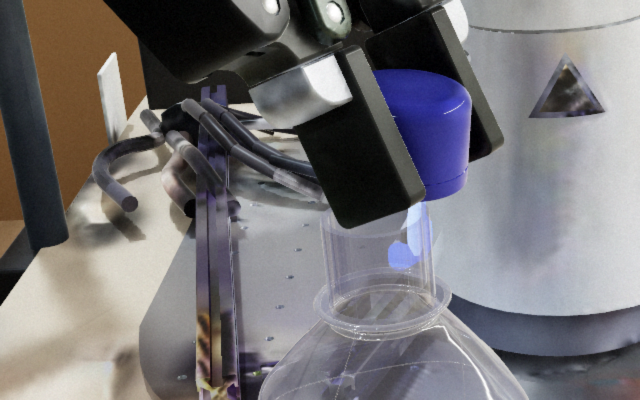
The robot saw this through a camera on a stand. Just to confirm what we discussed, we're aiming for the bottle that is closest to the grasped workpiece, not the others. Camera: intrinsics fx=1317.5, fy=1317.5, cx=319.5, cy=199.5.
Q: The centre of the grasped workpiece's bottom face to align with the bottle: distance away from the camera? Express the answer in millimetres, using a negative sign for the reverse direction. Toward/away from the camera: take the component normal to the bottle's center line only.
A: -12

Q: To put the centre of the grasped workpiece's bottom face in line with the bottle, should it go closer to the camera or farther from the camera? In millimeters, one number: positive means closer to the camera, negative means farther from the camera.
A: 12

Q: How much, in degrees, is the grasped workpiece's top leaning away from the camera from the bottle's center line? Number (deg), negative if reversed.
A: -3

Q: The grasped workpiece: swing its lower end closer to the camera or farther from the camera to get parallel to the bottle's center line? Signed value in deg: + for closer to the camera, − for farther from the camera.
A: 3

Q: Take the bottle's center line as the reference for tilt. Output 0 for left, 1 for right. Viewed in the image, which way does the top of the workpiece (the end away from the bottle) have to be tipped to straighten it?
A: 0

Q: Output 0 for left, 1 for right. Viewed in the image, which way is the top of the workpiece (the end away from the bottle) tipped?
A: 1

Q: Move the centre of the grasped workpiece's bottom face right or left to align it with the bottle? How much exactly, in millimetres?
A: 7 mm left

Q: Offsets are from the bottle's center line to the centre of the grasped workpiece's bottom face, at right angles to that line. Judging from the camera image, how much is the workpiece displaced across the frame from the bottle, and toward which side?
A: 7 mm toward the right
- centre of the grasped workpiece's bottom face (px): (400, 175)
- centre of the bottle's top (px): (374, 215)
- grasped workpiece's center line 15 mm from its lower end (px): (403, 115)
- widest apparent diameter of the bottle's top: 111 px
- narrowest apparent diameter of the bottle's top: 42 px
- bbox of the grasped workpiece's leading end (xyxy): [334, 149, 466, 203]
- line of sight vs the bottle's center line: 67°
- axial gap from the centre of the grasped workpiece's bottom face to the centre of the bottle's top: 5 mm
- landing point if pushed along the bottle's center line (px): (402, 194)
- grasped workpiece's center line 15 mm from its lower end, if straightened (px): (395, 114)
